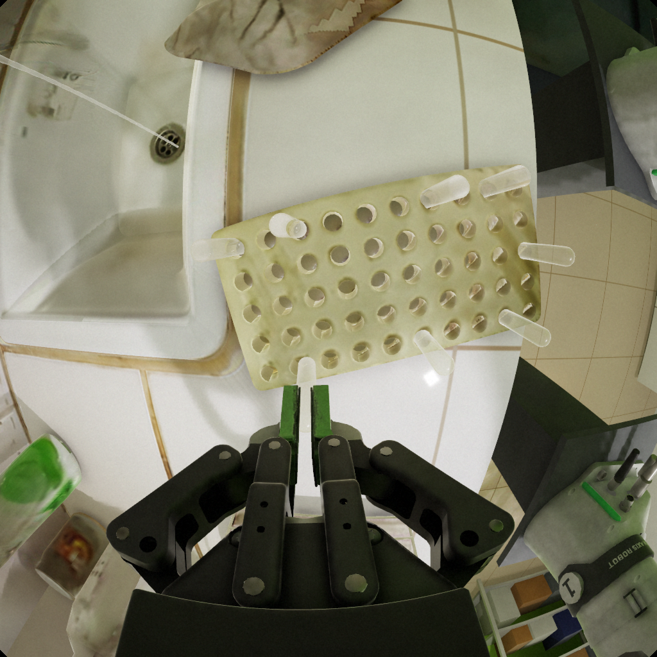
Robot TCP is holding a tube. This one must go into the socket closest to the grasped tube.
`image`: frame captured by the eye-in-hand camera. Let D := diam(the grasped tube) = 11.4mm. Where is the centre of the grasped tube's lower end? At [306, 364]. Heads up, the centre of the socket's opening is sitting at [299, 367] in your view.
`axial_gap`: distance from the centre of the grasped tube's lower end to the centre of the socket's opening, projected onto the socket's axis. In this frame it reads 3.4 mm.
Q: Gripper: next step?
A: Tilt the tube's tail end 4° to the left, pivoting on its leading end. Move the tube 4.6 mm to the left and 4.8 mm further from the camera. Then slide it straight in.
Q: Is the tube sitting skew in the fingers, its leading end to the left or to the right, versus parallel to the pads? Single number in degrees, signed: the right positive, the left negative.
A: 0
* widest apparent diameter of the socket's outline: 18 px
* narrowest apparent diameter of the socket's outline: 16 px
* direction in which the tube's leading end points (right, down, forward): [-0.05, -0.29, 0.96]
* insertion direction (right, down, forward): [0.02, -0.28, 0.96]
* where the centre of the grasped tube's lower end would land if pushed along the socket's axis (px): [307, 362]
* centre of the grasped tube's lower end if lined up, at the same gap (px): [298, 369]
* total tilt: 4°
